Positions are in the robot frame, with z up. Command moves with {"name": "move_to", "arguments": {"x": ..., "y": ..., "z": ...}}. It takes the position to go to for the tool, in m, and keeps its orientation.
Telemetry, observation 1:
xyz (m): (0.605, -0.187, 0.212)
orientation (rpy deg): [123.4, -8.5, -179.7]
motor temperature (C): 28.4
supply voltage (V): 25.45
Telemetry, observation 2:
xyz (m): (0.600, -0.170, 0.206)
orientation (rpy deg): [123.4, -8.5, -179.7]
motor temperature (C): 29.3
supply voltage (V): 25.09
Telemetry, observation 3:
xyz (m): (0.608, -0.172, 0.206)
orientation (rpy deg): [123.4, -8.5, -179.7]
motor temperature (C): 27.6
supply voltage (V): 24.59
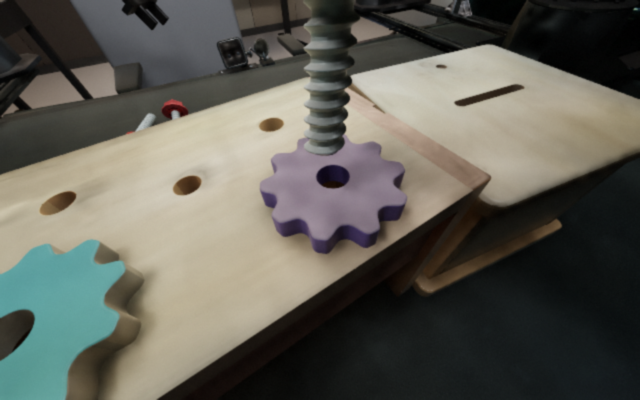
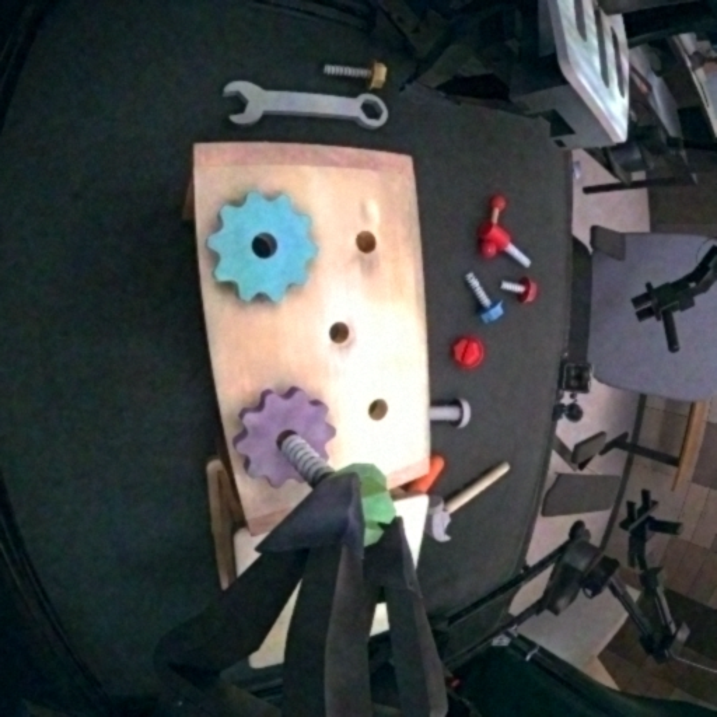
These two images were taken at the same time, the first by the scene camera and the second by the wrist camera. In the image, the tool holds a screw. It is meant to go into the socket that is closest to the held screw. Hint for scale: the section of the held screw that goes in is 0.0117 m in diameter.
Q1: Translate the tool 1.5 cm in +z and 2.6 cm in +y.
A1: {"name": "move_to", "arguments": {"x": 0.608, "y": -0.146, "z": 0.221}}
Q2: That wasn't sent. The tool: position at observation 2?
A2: (0.600, -0.170, 0.206)
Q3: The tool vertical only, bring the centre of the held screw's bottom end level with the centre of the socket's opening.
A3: {"name": "move_to", "arguments": {"x": 0.608, "y": -0.172, "z": 0.189}}
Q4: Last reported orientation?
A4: [123.4, -8.5, -179.7]
